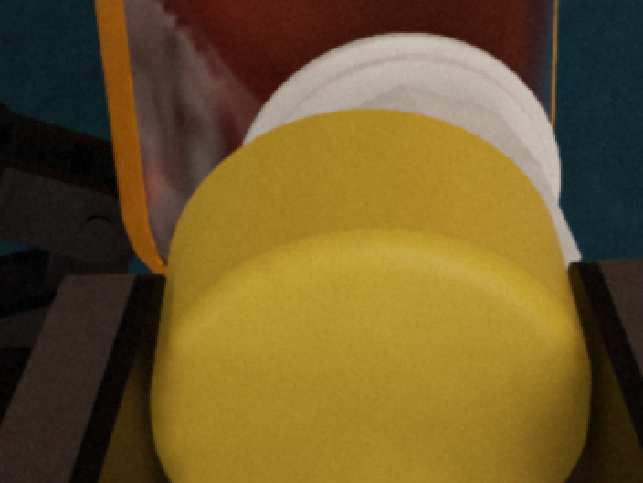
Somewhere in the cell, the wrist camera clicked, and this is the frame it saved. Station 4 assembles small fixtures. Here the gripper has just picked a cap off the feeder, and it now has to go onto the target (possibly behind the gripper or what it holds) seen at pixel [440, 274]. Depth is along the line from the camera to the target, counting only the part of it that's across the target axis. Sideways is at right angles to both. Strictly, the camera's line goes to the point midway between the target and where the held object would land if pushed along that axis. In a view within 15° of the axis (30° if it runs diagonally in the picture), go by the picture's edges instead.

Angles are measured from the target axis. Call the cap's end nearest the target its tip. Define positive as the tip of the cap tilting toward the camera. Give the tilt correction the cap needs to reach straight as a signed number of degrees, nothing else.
-4
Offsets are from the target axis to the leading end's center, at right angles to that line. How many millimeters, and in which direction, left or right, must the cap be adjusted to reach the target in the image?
5.8 mm, right
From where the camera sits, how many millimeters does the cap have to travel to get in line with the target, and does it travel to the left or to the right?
5.8 mm, to the right
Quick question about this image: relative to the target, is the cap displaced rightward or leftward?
It's displaced leftward.
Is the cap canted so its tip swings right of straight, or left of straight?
Right
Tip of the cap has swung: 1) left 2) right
2
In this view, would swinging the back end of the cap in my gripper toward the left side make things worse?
Yes
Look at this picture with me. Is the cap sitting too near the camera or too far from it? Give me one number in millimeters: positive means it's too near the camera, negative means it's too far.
+6.7 mm
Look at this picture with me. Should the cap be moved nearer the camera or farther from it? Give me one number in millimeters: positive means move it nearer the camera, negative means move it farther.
-6.7 mm
